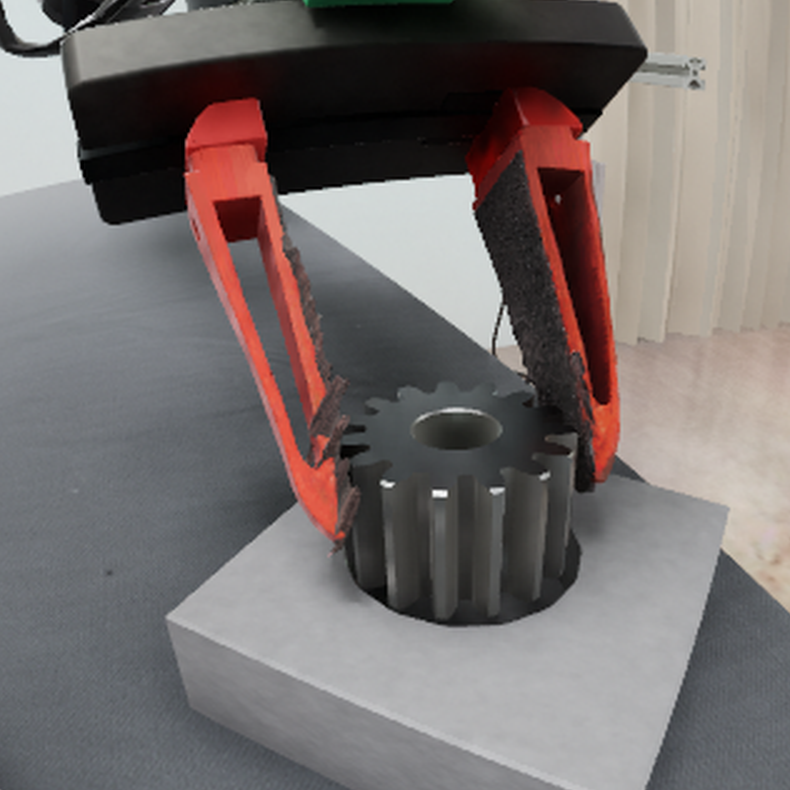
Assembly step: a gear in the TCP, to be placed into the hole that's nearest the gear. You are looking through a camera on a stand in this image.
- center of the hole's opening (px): (462, 545)
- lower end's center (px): (456, 547)
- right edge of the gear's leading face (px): (567, 548)
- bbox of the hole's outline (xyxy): [344, 481, 580, 626]
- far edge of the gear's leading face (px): (459, 488)
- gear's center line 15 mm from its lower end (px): (456, 479)
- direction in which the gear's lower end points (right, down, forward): [0.10, 0.83, 0.55]
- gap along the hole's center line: 1.9 mm
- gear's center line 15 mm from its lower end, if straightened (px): (459, 480)
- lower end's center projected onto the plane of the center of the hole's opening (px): (456, 555)

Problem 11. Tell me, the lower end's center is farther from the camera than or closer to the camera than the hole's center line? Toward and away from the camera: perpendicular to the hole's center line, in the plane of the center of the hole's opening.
closer

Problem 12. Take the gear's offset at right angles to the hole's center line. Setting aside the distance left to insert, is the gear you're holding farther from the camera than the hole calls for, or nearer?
Nearer

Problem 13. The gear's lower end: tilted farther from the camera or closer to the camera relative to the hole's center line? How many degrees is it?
1° closer
